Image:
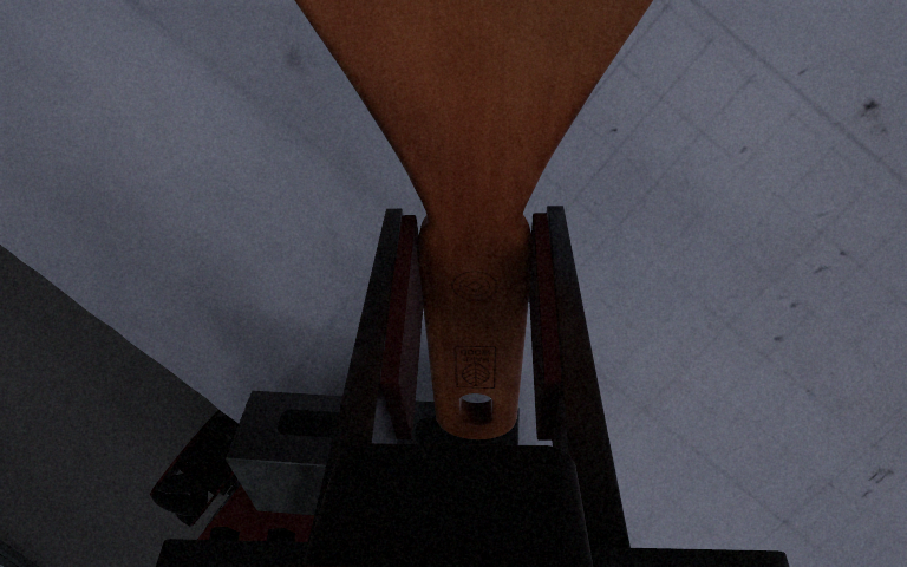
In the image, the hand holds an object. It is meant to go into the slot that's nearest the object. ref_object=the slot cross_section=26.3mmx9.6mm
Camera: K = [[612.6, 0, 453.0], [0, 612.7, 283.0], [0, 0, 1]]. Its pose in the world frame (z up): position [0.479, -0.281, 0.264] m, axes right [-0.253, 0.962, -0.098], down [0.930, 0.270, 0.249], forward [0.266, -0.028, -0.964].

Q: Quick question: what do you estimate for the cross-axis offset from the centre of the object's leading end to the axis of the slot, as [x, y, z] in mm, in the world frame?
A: [1.8, -6.7, 0.4]
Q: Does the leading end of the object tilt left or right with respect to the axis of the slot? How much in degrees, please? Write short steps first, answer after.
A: Leading end at (476, 430)
50 mm back along its center line: (475, 342)
If it were straight, that would be at (475, 333)
The difference has a component of 0.1 px left
At about 3.78 px/mm, that's 0.1 / 3.78 = 0.0 mm
Its back end leans asin(0.0 / 50) = 0° that way
=> 0°
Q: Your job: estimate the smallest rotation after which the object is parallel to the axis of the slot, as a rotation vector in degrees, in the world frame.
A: [1, -3, 0]
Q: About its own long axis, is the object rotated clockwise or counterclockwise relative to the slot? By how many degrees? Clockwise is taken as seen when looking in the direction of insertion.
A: Counterclockwise, 3°
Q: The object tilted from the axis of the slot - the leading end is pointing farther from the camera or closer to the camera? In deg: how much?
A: Farther, 4°
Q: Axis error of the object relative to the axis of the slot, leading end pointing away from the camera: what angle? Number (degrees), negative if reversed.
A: 4
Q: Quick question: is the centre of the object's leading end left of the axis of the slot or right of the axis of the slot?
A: Right
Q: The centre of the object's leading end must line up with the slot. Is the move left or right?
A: Left
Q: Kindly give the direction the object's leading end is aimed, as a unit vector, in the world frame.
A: [0.79, 0.18, -0.58]
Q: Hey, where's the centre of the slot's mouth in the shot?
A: (455, 433)
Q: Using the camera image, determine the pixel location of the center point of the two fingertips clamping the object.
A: (475, 249)
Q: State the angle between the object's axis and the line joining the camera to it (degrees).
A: 27°
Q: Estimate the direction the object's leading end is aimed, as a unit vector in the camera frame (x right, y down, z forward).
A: [0.03, 0.65, 0.76]
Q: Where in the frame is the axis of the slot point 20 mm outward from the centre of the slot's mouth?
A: (453, 399)
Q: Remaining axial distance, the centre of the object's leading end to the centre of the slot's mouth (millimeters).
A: 1.6 mm
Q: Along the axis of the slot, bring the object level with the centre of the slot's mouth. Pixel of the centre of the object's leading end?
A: (476, 433)
